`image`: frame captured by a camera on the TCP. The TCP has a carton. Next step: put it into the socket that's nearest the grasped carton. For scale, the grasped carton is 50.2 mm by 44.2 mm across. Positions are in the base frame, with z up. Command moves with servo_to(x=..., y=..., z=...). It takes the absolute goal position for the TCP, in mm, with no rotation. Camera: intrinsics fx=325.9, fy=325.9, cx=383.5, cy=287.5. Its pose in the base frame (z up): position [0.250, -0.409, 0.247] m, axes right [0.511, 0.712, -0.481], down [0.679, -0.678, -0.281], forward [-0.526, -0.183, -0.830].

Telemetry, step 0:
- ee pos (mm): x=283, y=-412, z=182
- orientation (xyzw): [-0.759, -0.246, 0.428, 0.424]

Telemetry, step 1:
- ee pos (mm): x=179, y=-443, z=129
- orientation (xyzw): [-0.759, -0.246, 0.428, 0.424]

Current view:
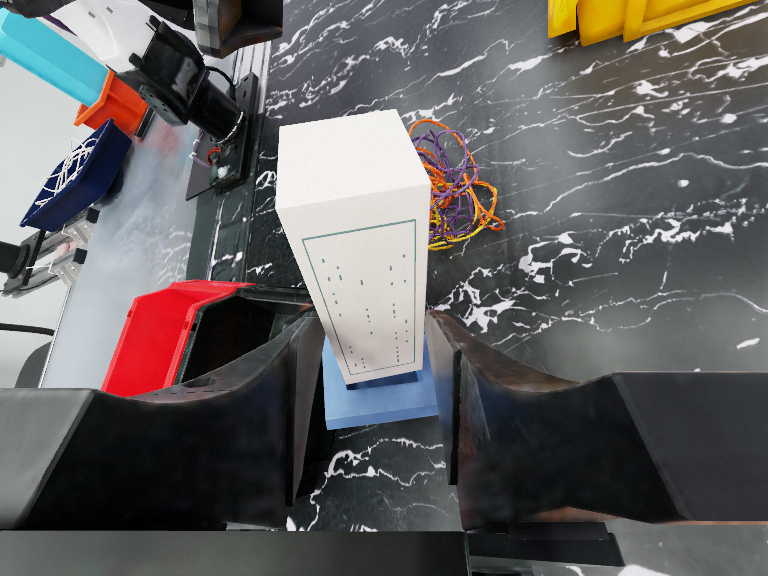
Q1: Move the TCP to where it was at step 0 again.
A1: servo_to(x=283, y=-412, z=182)
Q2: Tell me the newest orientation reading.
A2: [-0.759, -0.246, 0.428, 0.424]
